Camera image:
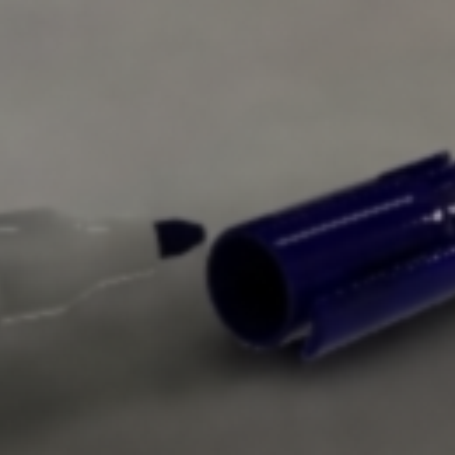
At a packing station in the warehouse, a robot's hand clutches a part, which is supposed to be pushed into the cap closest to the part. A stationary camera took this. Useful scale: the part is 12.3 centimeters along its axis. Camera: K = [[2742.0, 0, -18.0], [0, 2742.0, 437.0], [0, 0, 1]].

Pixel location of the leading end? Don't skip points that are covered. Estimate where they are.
[206, 232]
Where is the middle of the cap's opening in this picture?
[248, 288]
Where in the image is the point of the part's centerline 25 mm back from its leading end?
[8, 266]
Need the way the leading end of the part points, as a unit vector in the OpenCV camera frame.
[0.94, -0.18, 0.28]
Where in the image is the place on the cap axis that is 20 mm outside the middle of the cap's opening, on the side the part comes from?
[128, 333]
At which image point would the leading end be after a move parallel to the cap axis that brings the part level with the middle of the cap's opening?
[242, 219]
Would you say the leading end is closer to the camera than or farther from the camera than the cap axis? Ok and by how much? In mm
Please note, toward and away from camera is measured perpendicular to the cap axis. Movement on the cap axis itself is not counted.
closer, 3 mm
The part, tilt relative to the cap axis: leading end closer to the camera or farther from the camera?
closer
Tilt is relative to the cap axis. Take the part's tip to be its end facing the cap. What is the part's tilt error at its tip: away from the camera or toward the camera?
The tip is off by 19° toward the camera.
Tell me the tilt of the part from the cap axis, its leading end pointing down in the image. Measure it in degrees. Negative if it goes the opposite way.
9
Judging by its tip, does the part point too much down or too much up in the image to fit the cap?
down
